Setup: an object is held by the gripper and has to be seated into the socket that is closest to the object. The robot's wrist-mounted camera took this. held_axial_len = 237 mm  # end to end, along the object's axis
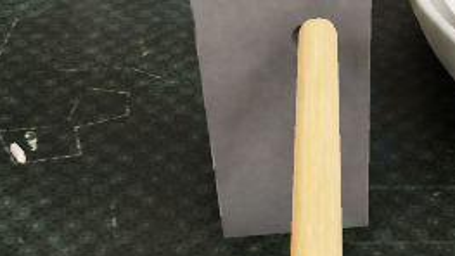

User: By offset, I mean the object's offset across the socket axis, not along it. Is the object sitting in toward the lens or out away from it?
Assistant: in
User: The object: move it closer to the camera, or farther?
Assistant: Farther
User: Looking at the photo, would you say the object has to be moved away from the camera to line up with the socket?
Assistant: Yes
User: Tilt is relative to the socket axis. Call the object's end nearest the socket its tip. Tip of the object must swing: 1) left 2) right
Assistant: 1
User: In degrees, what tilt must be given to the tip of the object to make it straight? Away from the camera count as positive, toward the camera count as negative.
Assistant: +5°
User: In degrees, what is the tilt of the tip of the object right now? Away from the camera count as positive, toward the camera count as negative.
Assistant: -5°
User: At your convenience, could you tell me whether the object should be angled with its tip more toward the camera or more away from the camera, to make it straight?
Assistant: Away
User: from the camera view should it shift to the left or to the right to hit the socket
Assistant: to the left
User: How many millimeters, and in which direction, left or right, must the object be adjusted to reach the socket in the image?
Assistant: 1.1 mm, left
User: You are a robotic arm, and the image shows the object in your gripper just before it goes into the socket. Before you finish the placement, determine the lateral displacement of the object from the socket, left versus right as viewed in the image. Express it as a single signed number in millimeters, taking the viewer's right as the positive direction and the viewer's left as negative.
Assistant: +1.1 mm
